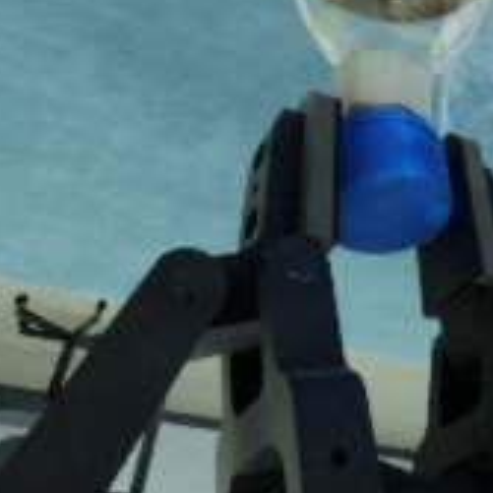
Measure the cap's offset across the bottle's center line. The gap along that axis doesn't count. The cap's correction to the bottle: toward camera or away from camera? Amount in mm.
Toward camera, 2.1 mm.

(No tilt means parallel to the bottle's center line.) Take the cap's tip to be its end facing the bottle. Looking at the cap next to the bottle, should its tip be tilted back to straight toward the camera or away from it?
Its tip should be tilted back toward the camera.

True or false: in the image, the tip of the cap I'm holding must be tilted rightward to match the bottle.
True

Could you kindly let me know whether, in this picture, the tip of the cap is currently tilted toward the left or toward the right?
The tip is tilted toward the left.
